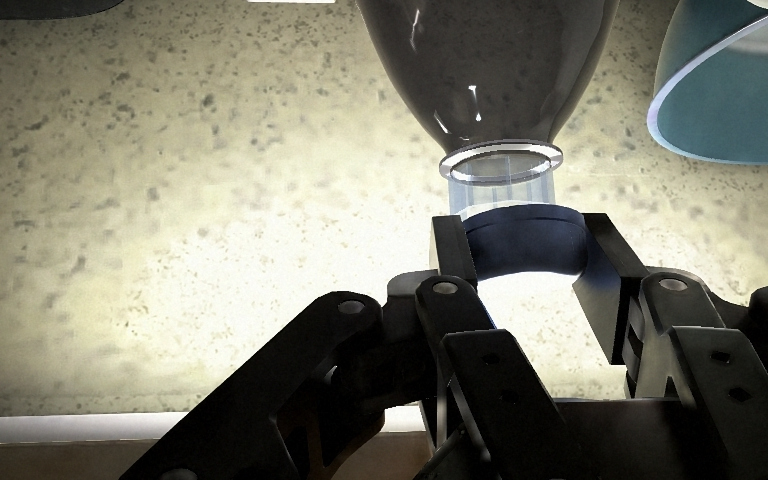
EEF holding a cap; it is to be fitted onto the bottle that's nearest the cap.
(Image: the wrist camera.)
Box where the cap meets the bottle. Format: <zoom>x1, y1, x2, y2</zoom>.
<zoom>380, 140, 640, 400</zoom>
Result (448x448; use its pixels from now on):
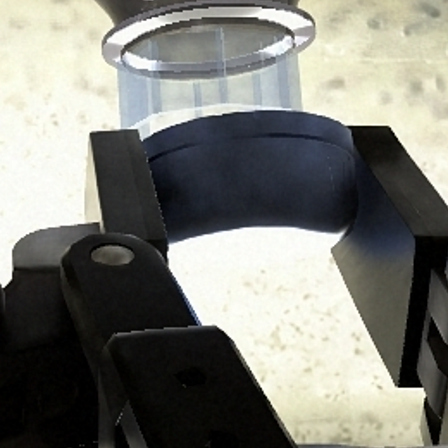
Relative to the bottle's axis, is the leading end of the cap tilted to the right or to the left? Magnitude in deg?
1° left
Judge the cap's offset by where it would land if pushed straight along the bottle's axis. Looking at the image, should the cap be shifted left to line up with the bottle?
Yes
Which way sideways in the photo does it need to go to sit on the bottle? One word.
left
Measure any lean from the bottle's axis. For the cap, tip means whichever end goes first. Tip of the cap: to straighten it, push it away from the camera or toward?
Toward
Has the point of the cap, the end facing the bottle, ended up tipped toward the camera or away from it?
Away from it
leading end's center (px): (238, 147)
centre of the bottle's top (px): (212, 129)
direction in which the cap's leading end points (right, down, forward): [-0.03, -0.95, 0.30]
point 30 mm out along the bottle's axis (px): (225, 332)
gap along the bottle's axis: 3.1 mm
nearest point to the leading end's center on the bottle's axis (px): (213, 149)
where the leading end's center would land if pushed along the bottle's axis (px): (237, 127)
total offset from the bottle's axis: 3.6 mm
